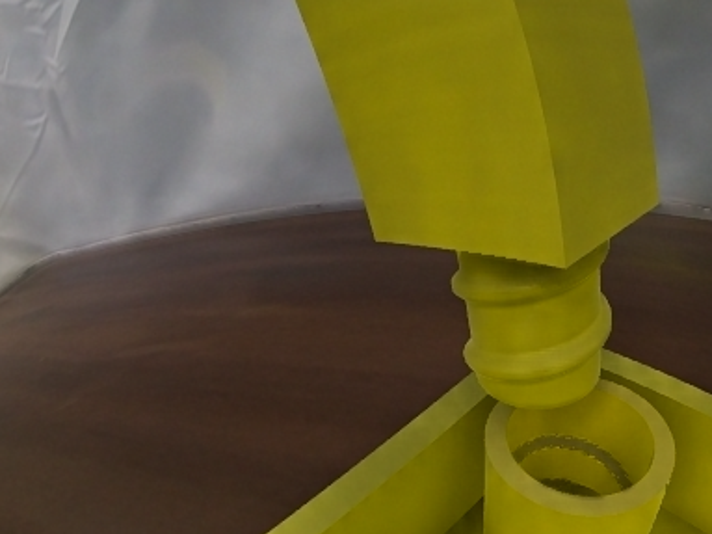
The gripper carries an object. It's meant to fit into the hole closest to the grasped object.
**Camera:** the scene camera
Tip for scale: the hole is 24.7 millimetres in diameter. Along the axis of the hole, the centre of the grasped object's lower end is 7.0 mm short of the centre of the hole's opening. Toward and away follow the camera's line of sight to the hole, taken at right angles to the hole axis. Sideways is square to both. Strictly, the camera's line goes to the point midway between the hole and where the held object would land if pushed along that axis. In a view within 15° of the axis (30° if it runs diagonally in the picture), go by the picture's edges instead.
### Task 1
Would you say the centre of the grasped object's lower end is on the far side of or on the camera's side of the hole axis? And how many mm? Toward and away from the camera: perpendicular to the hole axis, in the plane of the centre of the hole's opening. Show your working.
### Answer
Bottom at (538, 372), hole at (581, 435)
Gap along the axis ≈ 7.0 mm
Pushed straight in, it lands at (536, 406)
Its miss has a component of 24.0 px away from the camera
Scale that way ≈ 4.05 px/mm
Offset = 24.0 / 4.05 = 5.9 mm
Answer: Far side, 5.9 mm

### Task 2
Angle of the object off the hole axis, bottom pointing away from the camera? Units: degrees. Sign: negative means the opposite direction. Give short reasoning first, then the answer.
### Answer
If it were straight, the object would be seen about 54° from end-on
It's seen about 58° from end-on
Its top leans 58 - 54 = 4° away from the camera, so its bottom points towards the camera
Answer: -4

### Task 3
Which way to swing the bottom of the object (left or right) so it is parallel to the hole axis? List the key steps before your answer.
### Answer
Bottom at (538, 372)
50 mm back along its center line: (482, 37)
If it were straight, that would be at (509, 33)
The difference has a component of 29.1 px left
At about 8.0 px/mm, that's 29.1 / 8.0 = 3.6 mm
Its top leans asin(3.6 / 50) = 4° that way, so its bottom points right
Answer: Left
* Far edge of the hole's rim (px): (583, 387)
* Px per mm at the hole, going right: 6.0
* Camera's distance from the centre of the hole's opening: 8.3 cm
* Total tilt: 5°
